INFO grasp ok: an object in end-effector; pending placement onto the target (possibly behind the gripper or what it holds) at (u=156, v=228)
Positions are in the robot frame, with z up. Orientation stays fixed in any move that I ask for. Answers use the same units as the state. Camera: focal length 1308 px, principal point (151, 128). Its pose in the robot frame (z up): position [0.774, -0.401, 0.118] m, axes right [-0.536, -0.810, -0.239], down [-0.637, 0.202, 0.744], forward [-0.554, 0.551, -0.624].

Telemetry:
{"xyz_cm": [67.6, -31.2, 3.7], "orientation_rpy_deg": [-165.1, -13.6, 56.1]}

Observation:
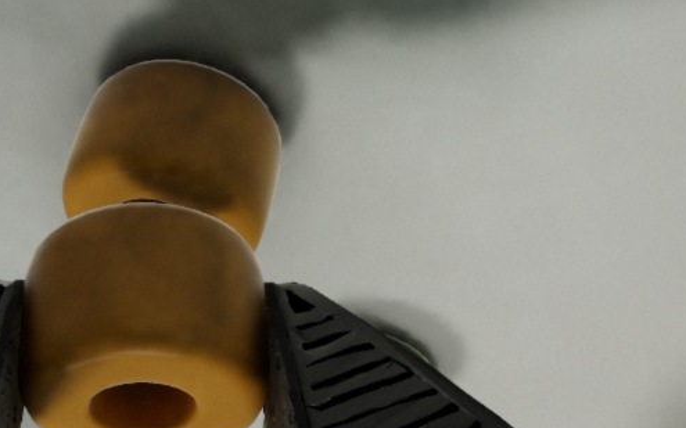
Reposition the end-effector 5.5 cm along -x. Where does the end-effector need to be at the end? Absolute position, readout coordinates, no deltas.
[62.1, -31.2, 3.7]
